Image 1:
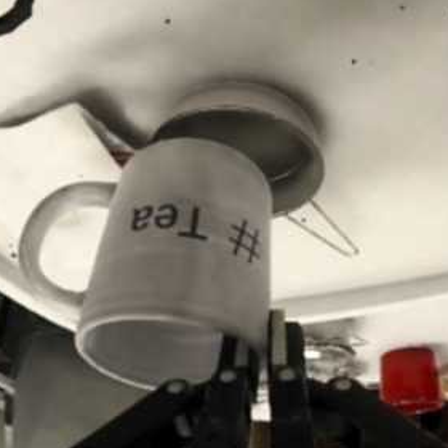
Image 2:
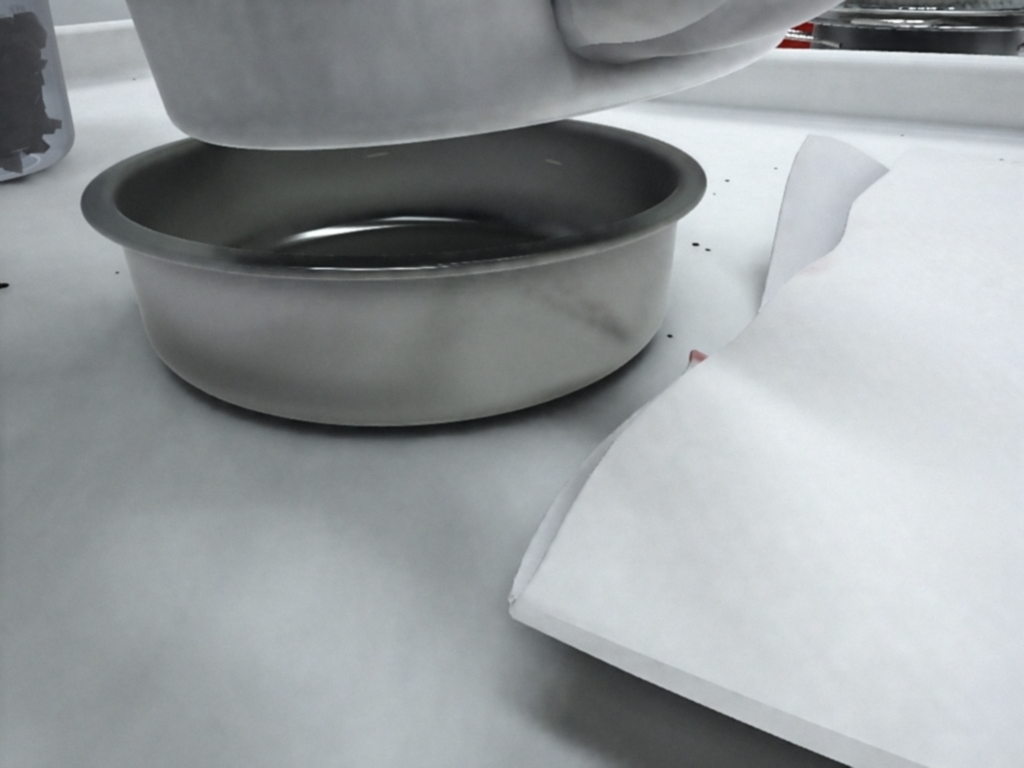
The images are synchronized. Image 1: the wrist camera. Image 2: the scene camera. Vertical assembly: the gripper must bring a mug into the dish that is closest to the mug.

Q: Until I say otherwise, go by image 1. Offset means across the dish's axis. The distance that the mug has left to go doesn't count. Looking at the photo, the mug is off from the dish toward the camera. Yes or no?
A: No

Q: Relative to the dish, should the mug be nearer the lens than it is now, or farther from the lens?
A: Nearer

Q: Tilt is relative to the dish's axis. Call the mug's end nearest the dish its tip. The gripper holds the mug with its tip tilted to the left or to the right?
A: The tip is tilted to the left.

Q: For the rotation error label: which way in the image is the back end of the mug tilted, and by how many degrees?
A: Right, 2°
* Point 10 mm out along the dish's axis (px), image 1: [232, 187]
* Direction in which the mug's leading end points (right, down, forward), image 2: [0.13, 0.84, 0.53]
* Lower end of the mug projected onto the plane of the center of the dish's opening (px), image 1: [198, 171]
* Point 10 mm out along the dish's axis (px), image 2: [402, 97]
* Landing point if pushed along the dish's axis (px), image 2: [480, 184]

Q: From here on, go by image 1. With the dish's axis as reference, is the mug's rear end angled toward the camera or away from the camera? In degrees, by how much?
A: 8° toward

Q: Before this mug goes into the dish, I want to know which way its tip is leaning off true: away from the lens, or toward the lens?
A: Away from the lens
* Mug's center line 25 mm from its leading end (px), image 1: [188, 232]
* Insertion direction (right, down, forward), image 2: [0.00, 0.87, 0.50]
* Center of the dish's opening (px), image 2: [407, 160]
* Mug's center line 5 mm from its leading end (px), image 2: [471, 28]
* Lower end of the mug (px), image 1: [194, 195]
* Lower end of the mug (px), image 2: [477, 67]
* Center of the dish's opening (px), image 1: [234, 172]
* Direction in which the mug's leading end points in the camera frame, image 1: [0.01, -0.69, 0.72]

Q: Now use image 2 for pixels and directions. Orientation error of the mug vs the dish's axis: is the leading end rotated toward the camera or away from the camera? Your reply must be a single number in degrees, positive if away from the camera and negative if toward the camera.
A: 1
